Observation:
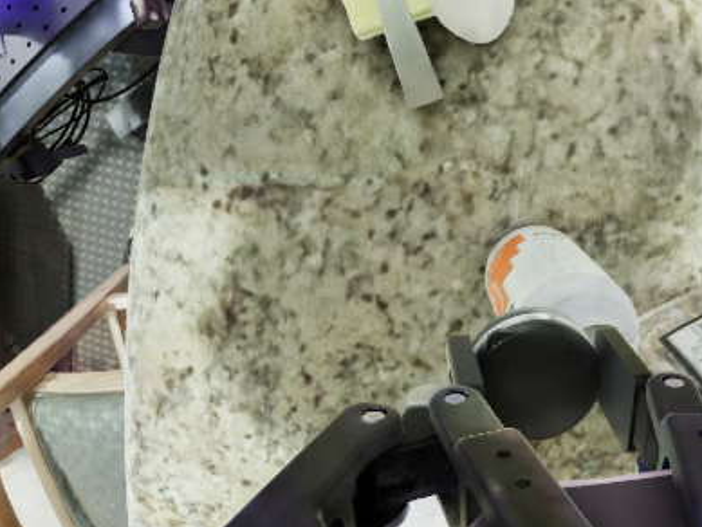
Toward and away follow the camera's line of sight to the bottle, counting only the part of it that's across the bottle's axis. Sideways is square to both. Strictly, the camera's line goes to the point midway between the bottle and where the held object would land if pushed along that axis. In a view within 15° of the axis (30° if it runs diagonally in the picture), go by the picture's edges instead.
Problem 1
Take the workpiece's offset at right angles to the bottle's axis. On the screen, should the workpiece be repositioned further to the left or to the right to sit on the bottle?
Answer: It should be repositioned further to the right.
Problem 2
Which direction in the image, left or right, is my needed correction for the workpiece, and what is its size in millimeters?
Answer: Right, 18.6 mm
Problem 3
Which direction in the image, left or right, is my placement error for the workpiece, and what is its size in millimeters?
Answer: Left, 18.6 mm
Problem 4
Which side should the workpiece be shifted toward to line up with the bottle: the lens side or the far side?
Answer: the far side
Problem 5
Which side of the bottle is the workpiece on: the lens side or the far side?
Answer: the lens side
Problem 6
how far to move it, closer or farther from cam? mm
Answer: farther, 19.0 mm
